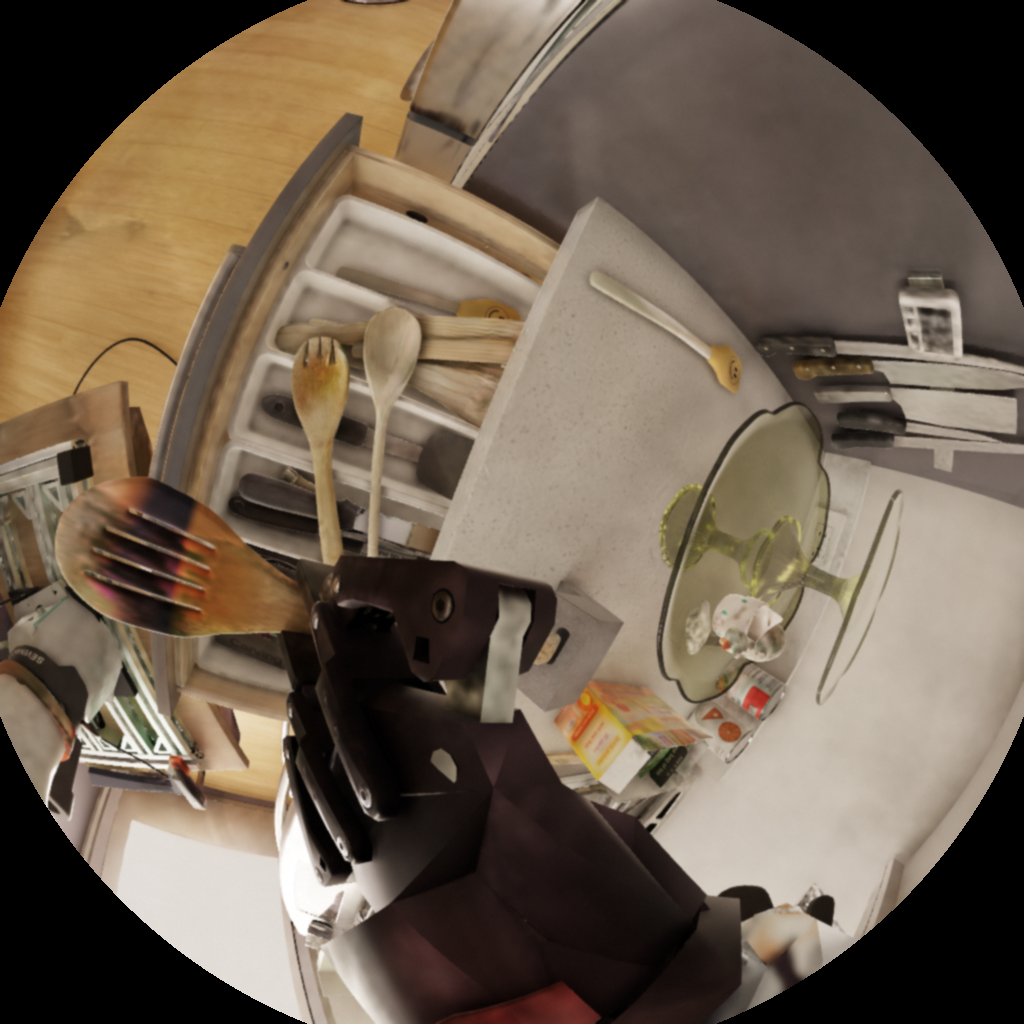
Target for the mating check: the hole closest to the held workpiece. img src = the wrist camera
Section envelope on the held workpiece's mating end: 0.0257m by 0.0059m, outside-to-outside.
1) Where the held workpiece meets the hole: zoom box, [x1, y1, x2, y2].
[520, 590, 620, 690]
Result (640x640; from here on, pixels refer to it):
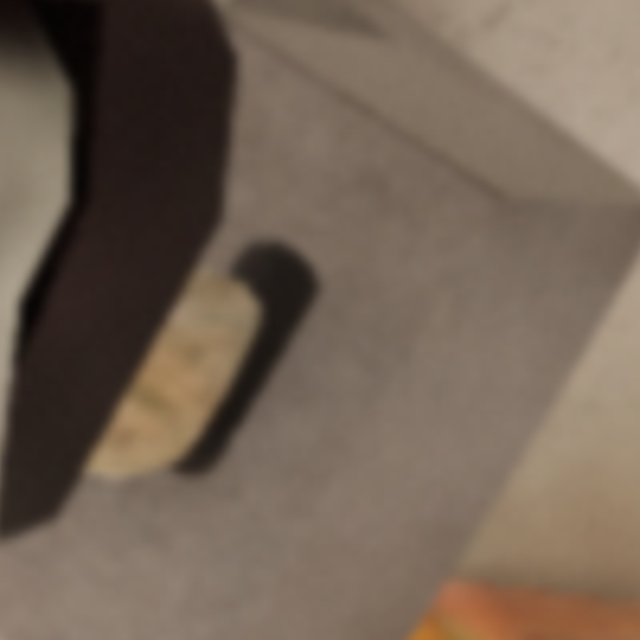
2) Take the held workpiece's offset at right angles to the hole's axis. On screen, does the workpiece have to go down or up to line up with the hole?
Up
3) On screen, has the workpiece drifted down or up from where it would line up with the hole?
Down
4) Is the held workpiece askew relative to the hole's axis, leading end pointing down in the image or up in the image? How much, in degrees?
down, 4°
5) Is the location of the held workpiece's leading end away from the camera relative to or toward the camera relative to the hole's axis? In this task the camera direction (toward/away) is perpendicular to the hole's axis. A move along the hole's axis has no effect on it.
toward
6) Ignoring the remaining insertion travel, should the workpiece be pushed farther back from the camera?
Yes.
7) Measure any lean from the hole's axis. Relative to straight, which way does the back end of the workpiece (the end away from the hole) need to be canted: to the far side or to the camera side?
Camera side
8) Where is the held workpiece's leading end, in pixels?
x=220, y=378
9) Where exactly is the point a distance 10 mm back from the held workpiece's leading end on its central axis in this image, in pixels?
x=164, y=374
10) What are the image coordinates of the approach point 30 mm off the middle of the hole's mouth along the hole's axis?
x=86, y=362
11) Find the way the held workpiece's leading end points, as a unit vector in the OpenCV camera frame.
[0.68, 0.32, 0.66]
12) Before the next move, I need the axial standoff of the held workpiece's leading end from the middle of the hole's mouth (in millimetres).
14.7 mm
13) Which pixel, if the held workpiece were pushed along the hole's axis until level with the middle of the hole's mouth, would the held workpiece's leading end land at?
x=285, y=376
